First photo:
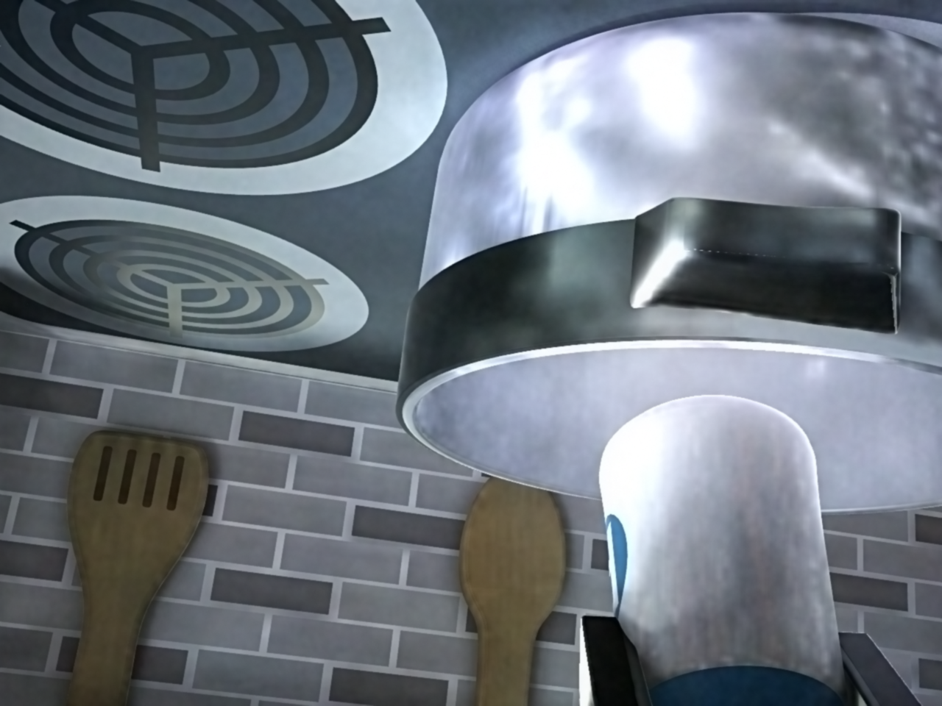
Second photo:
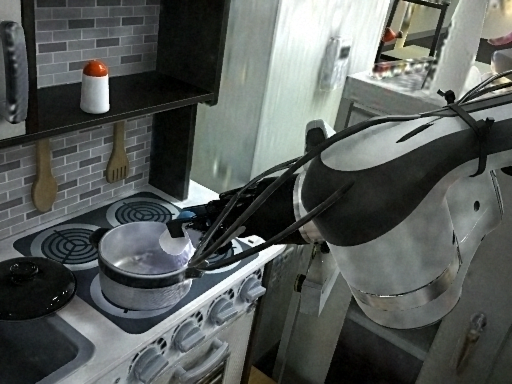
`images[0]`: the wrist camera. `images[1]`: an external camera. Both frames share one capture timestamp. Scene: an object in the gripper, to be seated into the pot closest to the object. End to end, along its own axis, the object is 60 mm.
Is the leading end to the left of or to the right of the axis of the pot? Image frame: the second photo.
Right

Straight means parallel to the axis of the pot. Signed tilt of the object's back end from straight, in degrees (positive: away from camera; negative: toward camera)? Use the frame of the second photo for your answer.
-16°

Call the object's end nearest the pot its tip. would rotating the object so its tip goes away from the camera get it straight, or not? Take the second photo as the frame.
no

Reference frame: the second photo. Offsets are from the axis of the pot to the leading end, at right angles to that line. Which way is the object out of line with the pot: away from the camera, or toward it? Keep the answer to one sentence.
It is out of line toward the camera.

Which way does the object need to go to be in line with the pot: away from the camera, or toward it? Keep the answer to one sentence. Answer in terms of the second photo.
It needs to go away from the camera.

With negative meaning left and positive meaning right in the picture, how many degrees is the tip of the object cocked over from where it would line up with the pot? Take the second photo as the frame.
-21°

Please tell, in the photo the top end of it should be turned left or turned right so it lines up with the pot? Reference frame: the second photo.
left

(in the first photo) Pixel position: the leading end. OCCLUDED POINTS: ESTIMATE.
(703, 457)

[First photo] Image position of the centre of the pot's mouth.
(717, 451)

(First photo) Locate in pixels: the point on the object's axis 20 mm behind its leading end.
(716, 558)

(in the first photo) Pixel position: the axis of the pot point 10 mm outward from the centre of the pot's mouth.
(715, 502)

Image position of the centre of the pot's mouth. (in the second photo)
(148, 245)

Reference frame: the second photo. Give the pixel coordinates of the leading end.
(171, 244)

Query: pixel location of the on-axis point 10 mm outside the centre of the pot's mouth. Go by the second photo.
(149, 239)

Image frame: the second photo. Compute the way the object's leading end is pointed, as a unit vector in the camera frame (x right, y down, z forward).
[-0.52, 0.63, 0.57]

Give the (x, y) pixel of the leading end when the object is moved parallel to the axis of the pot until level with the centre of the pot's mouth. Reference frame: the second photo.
(170, 250)

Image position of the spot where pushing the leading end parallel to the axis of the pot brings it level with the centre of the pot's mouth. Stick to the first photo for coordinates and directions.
(705, 408)

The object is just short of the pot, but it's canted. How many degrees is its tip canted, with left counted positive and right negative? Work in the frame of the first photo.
+7°

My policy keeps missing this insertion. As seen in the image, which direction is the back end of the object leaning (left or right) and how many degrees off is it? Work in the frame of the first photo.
Right, 7 degrees
